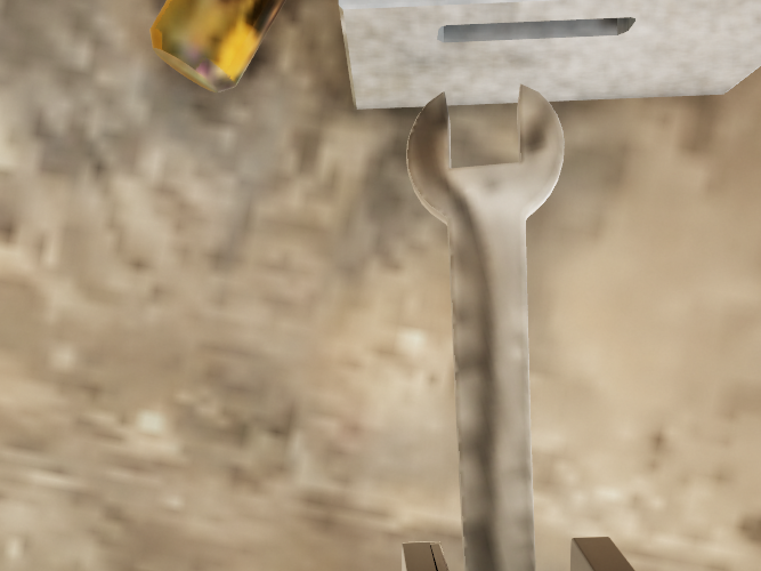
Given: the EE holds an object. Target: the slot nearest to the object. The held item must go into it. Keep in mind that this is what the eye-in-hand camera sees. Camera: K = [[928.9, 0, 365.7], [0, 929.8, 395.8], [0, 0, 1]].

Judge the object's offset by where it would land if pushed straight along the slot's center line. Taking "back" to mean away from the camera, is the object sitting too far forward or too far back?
too far back

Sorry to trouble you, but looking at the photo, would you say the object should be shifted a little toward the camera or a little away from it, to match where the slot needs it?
toward

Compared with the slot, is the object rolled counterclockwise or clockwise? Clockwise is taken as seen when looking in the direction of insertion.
Counterclockwise

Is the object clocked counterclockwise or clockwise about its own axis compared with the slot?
Counterclockwise

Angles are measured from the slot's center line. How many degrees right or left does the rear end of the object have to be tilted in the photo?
2° left.

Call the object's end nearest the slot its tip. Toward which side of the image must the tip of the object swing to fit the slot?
Right

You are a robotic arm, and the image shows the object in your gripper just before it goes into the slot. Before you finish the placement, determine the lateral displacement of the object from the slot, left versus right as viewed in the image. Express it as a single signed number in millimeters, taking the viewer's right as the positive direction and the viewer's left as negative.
-9.7 mm

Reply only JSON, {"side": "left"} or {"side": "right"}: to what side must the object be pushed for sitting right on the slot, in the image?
{"side": "right"}

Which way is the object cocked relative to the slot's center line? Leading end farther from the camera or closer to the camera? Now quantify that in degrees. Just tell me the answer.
10° farther

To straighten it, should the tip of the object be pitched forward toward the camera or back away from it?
The tip should be pitched forward toward the camera.

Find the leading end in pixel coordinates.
(482, 91)

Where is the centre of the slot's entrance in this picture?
(534, 30)

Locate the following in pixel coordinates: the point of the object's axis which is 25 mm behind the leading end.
(488, 215)

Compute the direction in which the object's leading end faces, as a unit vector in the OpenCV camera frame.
[-0.03, -0.99, 0.14]

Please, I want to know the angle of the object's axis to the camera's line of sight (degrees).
64

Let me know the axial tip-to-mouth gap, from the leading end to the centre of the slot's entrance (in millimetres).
4.9

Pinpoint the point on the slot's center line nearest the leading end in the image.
(535, 58)

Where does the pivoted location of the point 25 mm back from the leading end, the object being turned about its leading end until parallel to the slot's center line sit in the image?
(485, 221)

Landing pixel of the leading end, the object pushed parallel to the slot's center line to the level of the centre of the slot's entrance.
(481, 65)
